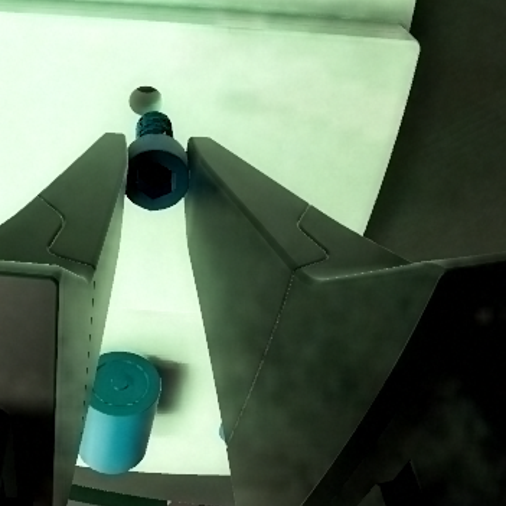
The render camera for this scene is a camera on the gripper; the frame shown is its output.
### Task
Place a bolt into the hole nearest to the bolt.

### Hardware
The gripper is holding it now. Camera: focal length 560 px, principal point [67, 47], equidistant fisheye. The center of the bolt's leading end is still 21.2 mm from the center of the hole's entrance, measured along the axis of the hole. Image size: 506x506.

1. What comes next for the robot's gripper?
Swing the bolt's back end 8.7° away from the camera, pivoting on its leading end. Move the bolt 2 mm left and 5 mm away from the camera. Then slide it straight in.

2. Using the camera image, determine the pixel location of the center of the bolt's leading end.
[154, 126]

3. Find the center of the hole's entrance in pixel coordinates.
[146, 101]

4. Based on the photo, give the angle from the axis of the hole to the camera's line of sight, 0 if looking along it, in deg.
27.6°

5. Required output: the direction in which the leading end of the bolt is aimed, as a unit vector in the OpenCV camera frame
[0.14, -0.23, 0.96]
